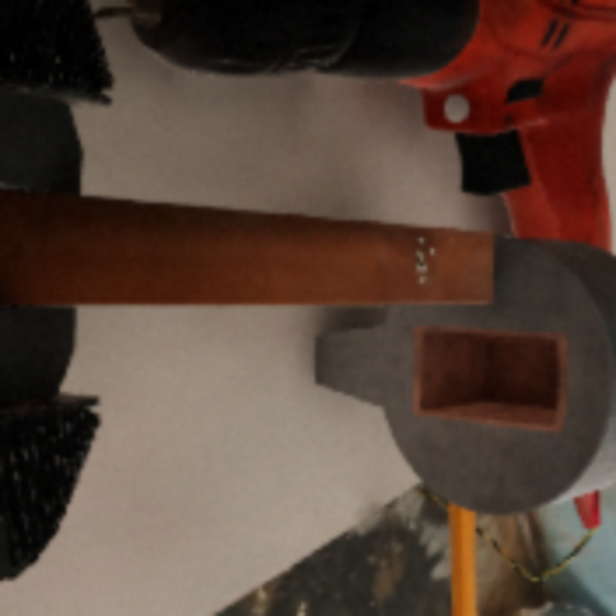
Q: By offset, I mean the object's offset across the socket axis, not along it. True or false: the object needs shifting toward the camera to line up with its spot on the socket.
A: True
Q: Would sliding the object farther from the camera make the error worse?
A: Yes
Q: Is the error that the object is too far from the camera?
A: Yes
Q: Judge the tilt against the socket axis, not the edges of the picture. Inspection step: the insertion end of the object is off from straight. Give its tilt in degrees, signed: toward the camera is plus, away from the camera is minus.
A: -3.0°
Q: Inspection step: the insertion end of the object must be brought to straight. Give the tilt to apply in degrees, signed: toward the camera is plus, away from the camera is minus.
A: 3.0°
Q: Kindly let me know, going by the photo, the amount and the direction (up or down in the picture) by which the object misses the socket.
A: Up, 30.7 mm
